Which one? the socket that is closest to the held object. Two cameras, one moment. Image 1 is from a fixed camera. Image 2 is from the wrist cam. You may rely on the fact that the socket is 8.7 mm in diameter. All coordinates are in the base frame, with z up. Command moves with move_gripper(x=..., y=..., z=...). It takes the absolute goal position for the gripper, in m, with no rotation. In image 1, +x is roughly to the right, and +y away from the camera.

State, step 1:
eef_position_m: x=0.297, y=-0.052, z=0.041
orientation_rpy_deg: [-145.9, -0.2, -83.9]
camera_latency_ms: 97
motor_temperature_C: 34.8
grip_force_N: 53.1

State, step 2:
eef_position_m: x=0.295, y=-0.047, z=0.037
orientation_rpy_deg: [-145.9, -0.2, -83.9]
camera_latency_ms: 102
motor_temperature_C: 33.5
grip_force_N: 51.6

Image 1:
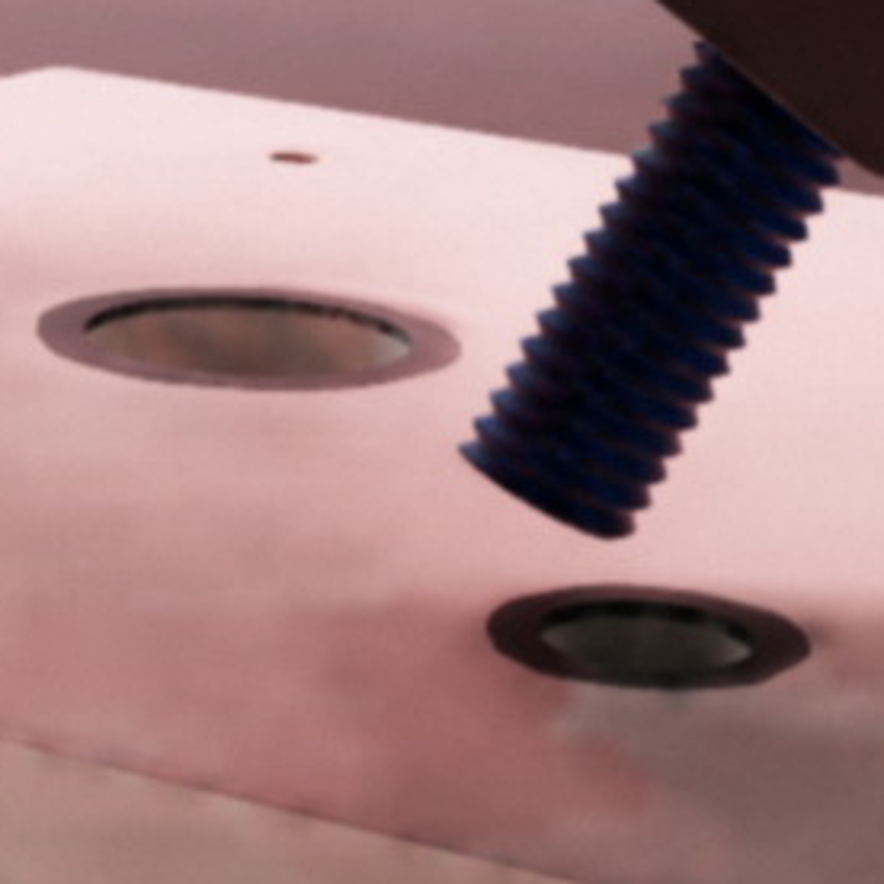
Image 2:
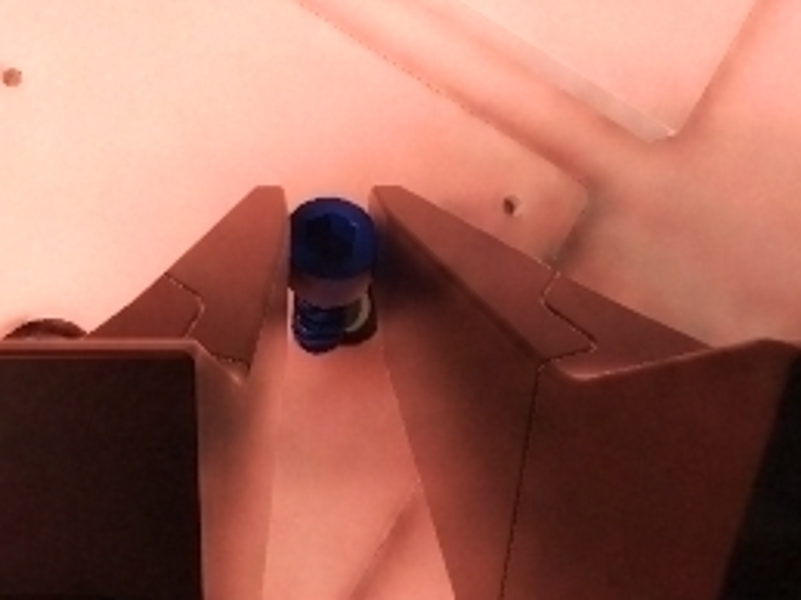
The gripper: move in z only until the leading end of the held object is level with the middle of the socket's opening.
move_gripper(x=0.295, y=-0.047, z=0.033)
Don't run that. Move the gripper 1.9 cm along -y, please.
move_gripper(x=0.295, y=-0.066, z=0.037)
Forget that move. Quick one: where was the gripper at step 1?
x=0.297, y=-0.052, z=0.041
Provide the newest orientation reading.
[-145.9, -0.2, -83.9]
